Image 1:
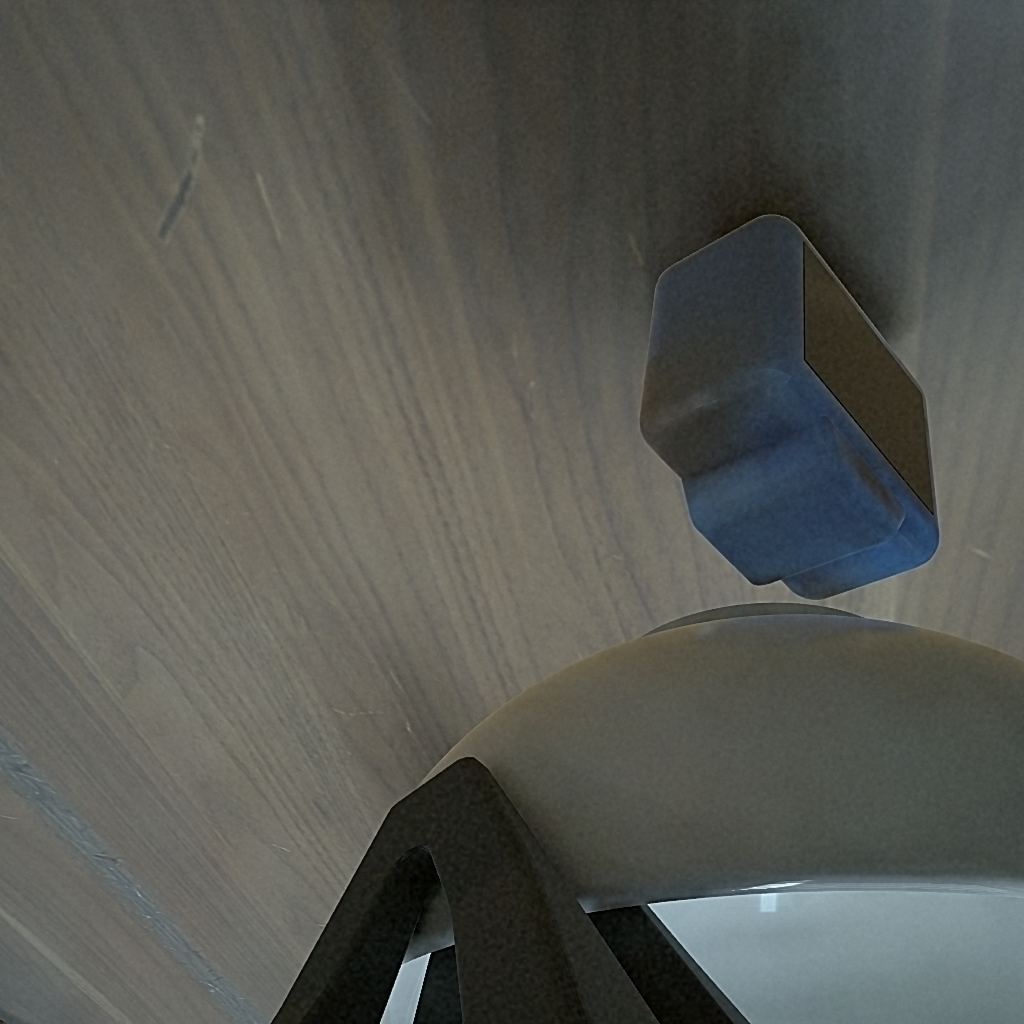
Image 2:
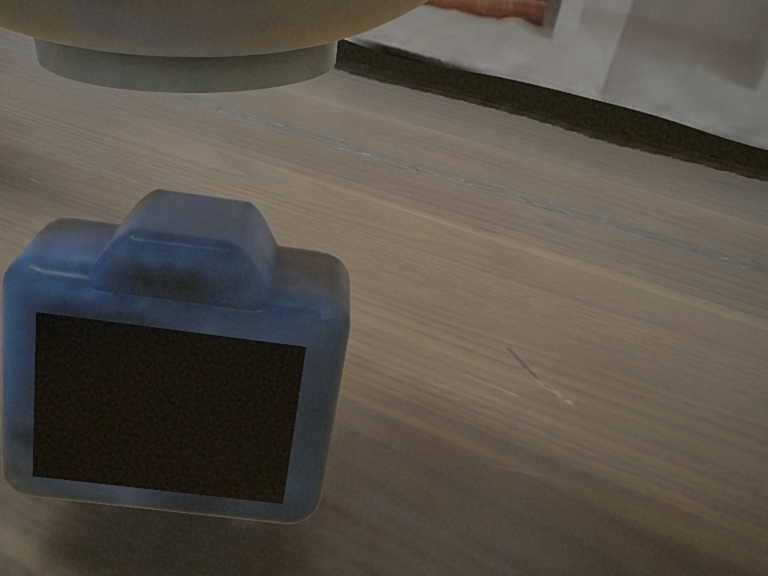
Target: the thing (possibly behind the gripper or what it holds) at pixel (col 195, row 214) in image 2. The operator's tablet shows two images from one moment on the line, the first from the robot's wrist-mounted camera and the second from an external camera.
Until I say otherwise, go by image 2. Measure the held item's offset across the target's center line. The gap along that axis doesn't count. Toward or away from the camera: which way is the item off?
Away from the camera
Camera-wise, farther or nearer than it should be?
Farther
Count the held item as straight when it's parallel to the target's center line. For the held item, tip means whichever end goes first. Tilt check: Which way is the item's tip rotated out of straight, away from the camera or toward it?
The tip is rotated 3° away from the camera.
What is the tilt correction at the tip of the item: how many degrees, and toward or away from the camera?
3° toward the camera
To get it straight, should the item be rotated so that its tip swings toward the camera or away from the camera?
Toward the camera
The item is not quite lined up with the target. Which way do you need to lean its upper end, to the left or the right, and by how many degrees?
To the right, 7°
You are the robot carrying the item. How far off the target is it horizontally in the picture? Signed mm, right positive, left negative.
-3.4 mm
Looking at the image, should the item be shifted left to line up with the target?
No
